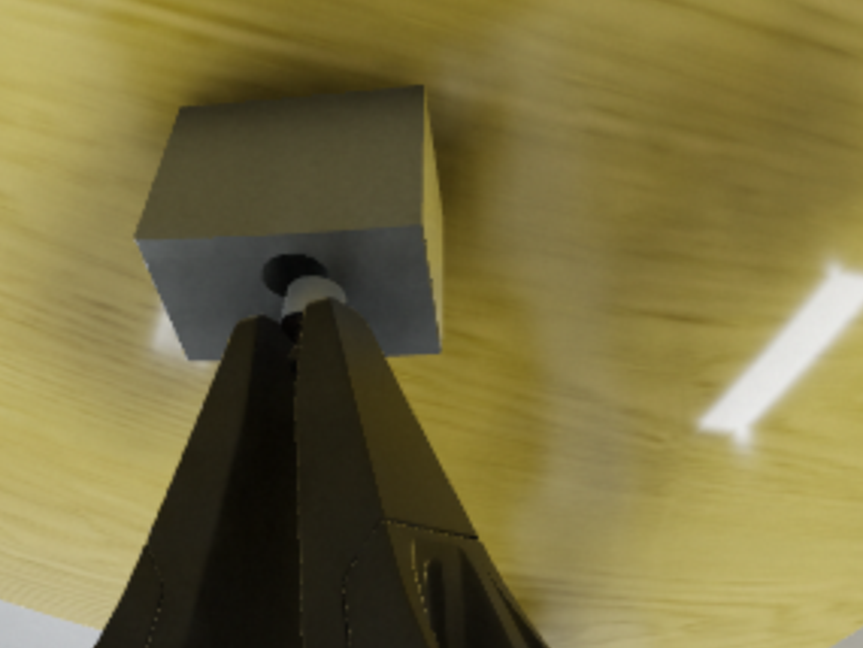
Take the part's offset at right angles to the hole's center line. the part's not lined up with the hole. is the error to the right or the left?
to the right
